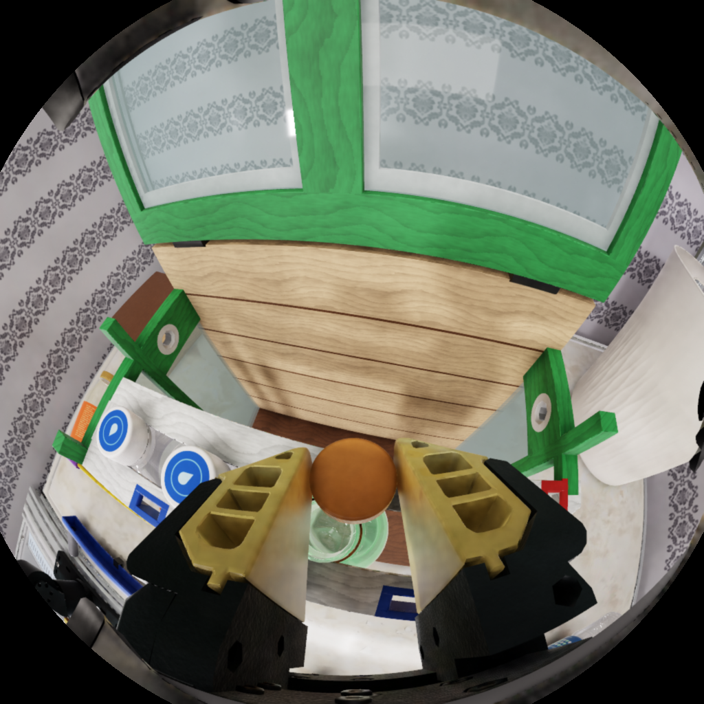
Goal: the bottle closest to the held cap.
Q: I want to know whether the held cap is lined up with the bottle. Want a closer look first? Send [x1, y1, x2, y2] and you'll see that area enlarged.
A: [220, 320, 490, 590]
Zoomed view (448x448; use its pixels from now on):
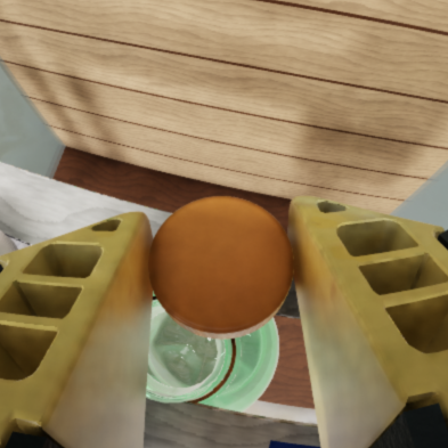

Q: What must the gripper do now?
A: Swing the held cap's back end 5 degrees toward the bottom of the picture, pivoting on its leading end. Move the held cap 12.0 mm to the left and 18.1 mm toward the bottom of the picture. Then slide it straight on.

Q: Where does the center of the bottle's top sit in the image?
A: (168, 350)

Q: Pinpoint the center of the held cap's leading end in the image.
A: (221, 273)

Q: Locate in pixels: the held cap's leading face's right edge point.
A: (289, 272)

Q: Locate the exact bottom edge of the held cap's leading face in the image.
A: (221, 339)

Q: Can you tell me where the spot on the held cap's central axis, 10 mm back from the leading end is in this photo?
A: (221, 264)

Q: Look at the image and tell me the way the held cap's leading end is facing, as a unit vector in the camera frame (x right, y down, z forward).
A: [0.03, 0.64, 0.77]

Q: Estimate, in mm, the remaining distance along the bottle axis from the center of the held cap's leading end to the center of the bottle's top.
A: Unclear when looking along the axis: roughly 0 to 12 mm. A side view would settle it.

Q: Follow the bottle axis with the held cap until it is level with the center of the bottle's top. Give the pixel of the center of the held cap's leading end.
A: (222, 275)
